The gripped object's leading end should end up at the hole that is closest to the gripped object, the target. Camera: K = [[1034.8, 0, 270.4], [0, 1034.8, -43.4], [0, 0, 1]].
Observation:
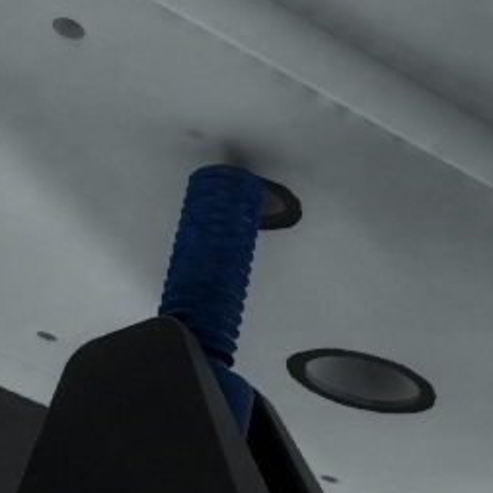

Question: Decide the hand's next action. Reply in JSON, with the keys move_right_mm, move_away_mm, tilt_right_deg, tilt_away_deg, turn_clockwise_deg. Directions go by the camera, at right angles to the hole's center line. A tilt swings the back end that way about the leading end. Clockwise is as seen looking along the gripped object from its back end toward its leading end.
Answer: {"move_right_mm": 2.7, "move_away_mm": 9.5, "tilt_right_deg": -4, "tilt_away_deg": -1, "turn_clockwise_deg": 0}

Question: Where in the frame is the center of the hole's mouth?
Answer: (248, 202)

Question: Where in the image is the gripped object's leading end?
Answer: (227, 182)

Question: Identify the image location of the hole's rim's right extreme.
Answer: (285, 213)

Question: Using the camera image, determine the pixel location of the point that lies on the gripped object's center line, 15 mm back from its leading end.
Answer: (197, 320)

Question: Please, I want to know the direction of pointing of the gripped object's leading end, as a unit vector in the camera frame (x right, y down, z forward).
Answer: [0.17, -0.75, 0.64]

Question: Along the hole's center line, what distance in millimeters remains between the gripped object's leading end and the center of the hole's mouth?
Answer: 3 mm

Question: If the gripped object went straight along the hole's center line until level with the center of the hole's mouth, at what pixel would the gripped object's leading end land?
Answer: (236, 154)

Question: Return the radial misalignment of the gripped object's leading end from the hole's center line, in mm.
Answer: 10 mm
